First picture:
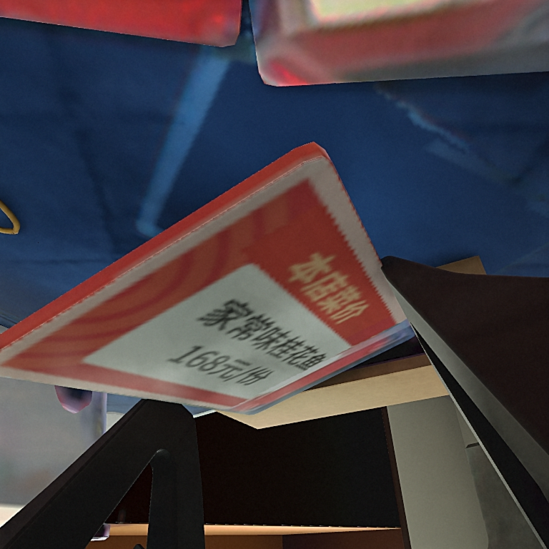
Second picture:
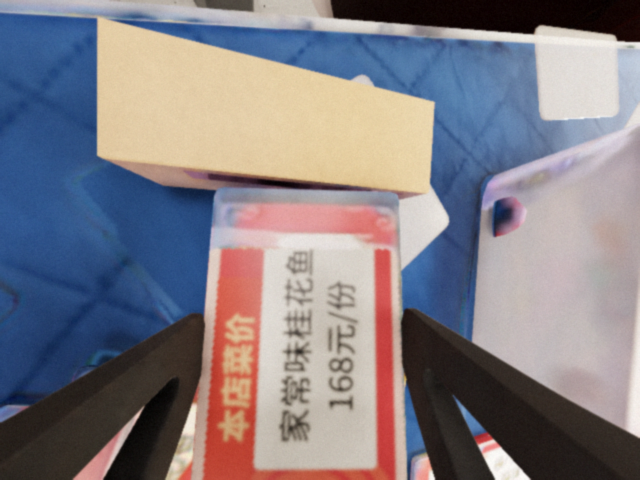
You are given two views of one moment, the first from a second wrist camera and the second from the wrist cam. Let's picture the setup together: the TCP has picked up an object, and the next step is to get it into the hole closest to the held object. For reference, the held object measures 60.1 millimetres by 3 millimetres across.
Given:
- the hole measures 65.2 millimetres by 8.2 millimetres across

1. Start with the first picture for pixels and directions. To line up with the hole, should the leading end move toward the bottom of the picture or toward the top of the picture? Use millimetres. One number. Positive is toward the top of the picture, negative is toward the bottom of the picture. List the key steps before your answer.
Leading end at (329, 373), hole at (328, 361)
Gap along the axis ≈ 2.5 mm
Pushed straight in, it lands at (331, 375)
Its miss has a component of 14.9 px toward the bottom of the picture
Scale that way ≈ 2.92 px/mm
Offset = 14.9 / 2.92 = 5.1 mm
Answer: 5.1
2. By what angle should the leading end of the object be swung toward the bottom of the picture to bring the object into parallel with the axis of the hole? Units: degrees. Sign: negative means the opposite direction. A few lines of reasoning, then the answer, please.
Leading end at (329, 373)
50 mm back along its center line: (262, 338)
If it were straight, that would be at (256, 307)
The difference has a component of 30.7 px toward the bottom of the picture
At about 4.01 px/mm, that's 30.7 / 4.01 = 7.7 mm
Its tail end leans asin(7.7 / 50) = 9° that way, so its leading end points toward the top of the picture
Answer: 9
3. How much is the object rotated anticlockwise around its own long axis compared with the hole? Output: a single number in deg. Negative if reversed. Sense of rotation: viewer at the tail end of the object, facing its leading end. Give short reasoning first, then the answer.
Across its leading end, its midline runs from (253, 410) to (412, 332)
Matched to the hole, that would run from (249, 390) to (421, 353)
So it's rolled about 14° anticlockwise
Answer: 14
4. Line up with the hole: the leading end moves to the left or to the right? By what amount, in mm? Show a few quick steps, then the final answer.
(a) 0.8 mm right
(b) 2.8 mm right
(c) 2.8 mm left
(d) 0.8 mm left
Leading end at (329, 373), hole at (328, 361)
Gap along the axis ≈ 2.5 mm
Pushed straight in, it lands at (331, 375)
Its miss has a component of 2.4 px to the right
Scale that way ≈ 2.91 px/mm
Offset = 2.4 / 2.91 = 0.8 mm
Answer: d
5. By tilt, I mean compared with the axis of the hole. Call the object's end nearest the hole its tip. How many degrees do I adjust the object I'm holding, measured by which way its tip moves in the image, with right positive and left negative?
2°
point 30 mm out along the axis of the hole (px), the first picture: (292, 326)
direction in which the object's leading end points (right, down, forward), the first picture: [0.41, 0.36, 0.84]
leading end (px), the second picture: (308, 190)
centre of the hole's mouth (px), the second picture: (306, 186)
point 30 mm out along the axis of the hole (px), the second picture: (303, 270)
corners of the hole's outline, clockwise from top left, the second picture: (201, 172), (393, 192), (381, 196), (208, 179)
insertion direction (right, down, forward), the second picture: [0.04, -1.00, -0.03]
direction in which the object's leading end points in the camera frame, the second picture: [0.02, -0.99, 0.12]
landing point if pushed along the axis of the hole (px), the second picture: (308, 183)
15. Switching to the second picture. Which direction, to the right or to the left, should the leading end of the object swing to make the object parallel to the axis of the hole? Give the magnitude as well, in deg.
1° right
